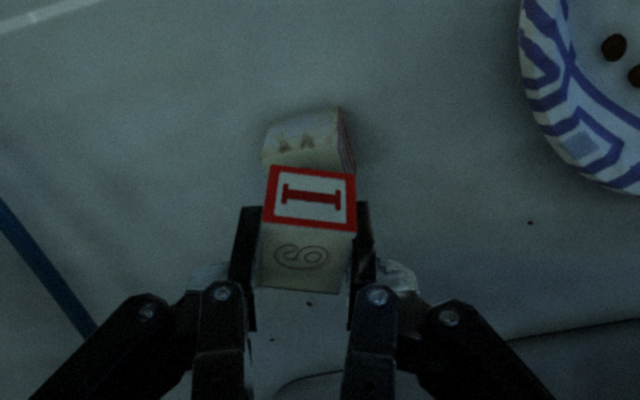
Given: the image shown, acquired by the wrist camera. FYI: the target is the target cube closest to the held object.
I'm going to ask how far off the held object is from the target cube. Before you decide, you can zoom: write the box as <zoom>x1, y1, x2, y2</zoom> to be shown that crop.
<zoom>180, 90, 390, 300</zoom>
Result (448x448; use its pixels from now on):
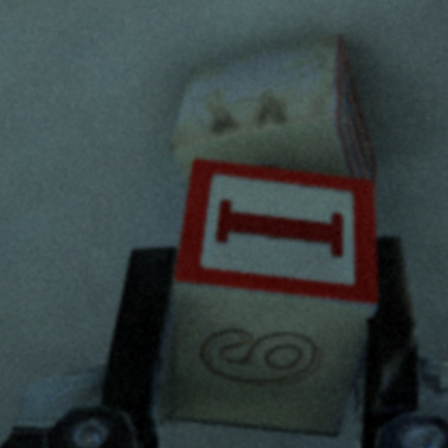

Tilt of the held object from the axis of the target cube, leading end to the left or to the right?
Left

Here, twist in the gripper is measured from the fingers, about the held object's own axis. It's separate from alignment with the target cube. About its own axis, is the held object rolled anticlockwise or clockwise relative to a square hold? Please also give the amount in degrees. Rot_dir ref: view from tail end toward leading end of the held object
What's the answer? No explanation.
9 deg clockwise

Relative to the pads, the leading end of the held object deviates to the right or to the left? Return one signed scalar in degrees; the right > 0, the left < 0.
0

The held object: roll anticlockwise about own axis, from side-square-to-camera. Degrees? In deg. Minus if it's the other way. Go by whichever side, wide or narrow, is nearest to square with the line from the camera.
-7

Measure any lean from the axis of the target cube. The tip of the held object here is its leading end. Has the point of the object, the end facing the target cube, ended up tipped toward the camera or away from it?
Toward the camera

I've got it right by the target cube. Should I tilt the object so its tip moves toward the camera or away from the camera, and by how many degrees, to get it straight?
Tip away from the camera, 5°

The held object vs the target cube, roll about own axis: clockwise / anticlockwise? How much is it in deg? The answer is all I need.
25 deg clockwise

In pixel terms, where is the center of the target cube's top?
(275, 203)

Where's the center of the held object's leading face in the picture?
(270, 238)

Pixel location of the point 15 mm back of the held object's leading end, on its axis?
(267, 299)

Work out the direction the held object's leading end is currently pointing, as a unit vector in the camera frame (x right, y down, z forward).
[0.01, -0.65, 0.76]

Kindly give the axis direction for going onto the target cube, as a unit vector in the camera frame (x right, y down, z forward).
[0.06, -0.57, 0.82]

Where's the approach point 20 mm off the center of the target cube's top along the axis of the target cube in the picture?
(266, 270)

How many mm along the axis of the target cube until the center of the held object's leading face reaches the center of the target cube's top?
11.0 mm

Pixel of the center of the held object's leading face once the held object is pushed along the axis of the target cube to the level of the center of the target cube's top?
(275, 203)

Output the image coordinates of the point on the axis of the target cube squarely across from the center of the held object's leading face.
(270, 238)

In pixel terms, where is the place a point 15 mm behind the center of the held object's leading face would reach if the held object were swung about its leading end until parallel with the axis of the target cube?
(262, 292)

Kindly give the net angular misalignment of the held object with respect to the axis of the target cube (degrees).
6
